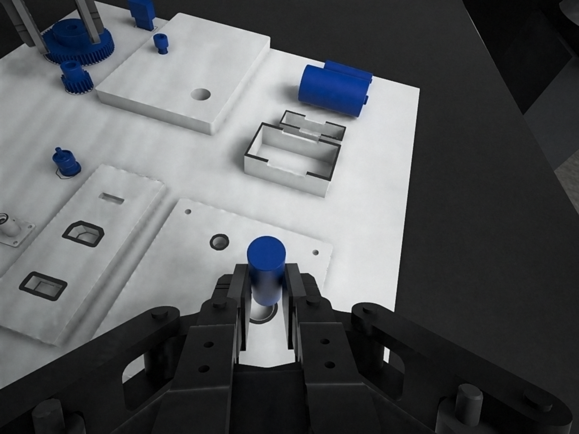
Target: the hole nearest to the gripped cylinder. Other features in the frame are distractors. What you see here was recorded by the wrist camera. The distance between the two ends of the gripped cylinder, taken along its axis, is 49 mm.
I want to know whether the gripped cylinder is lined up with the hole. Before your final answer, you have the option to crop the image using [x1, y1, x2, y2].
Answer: [190, 220, 330, 360]
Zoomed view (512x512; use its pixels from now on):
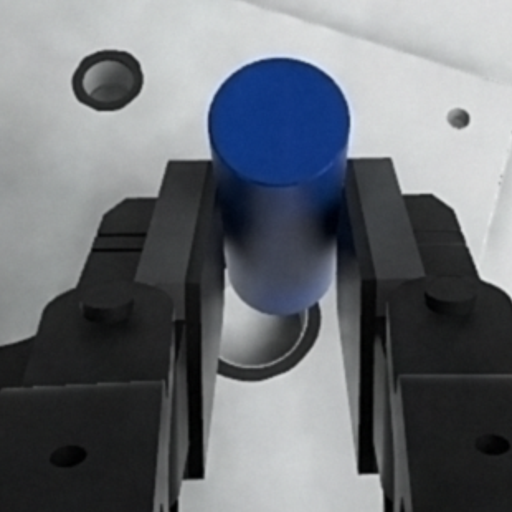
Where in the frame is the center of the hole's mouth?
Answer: (252, 313)
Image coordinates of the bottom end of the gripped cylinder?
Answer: (281, 262)
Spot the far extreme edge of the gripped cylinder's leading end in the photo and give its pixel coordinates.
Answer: (287, 210)
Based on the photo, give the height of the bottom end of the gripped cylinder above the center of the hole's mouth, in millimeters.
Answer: 19.9 mm
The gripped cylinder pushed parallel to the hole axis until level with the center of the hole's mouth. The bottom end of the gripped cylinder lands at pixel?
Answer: (274, 309)
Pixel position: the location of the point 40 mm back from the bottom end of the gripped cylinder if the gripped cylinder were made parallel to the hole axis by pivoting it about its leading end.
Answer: (299, 135)
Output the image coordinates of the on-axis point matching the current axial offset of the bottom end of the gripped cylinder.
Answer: (257, 266)
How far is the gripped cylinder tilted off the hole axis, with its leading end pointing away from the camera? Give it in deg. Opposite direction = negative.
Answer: 3
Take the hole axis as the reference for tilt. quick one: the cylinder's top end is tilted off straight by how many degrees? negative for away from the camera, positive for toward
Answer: +3°
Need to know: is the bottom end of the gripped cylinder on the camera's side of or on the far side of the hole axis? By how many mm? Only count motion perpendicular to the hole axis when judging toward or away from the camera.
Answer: Far side, 1.0 mm
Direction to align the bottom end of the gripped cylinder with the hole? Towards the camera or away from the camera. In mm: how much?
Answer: Towards, 1.0 mm
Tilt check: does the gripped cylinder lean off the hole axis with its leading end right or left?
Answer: Right
